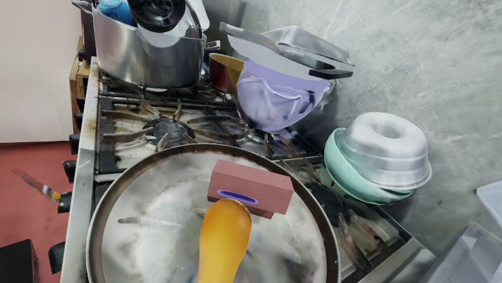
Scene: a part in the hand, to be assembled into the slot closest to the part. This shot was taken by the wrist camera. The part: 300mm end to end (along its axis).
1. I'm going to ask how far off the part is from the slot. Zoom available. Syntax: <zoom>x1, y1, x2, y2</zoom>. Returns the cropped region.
<zoom>190, 153, 320, 283</zoom>
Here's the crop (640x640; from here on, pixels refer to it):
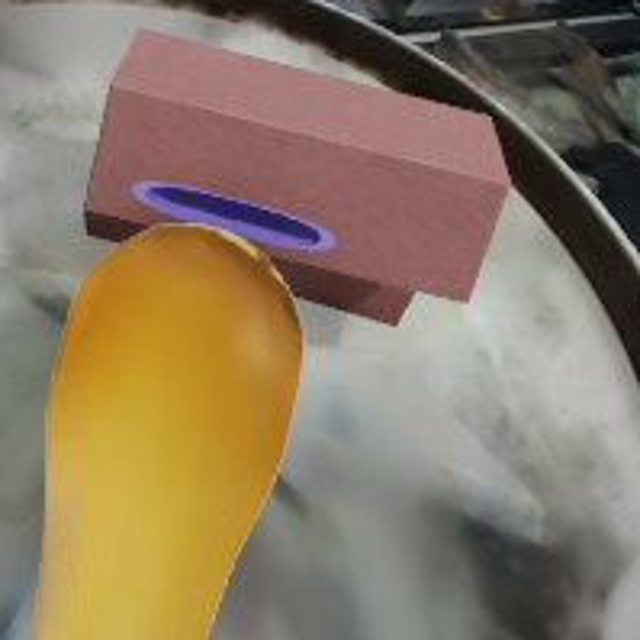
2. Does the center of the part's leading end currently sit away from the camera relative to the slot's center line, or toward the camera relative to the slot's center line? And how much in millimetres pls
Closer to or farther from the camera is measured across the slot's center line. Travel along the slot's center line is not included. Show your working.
Leading end at (212, 231), slot at (233, 216)
Gap along the axis ≈ 10.5 mm
Pushed straight in, it lands at (218, 205)
Its miss has a component of 7.5 px toward the camera
Scale that way ≈ 3.81 px/mm
Offset = 7.5 / 3.81 = 2.0 mm
So: toward, 2.0 mm
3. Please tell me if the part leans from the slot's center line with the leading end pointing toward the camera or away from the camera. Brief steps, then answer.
If it were straight, the part would be seen about 34° from end-on
It's seen about 37° from end-on
Its back end leans 37 - 34 = 3° away from the camera, so its leading end points toward the camera
So: toward
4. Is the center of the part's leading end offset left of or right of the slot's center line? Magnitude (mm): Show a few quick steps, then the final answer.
Leading end at (212, 231), slot at (233, 216)
Gap along the axis ≈ 10.5 mm
Pushed straight in, it lands at (218, 205)
Its miss has a component of 17.7 px left
Scale that way ≈ 4.32 px/mm
Offset = 17.7 / 4.32 = 4.1 mm
So: left, 4.1 mm
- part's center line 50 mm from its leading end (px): (170, 410)
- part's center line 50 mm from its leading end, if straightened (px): (174, 395)
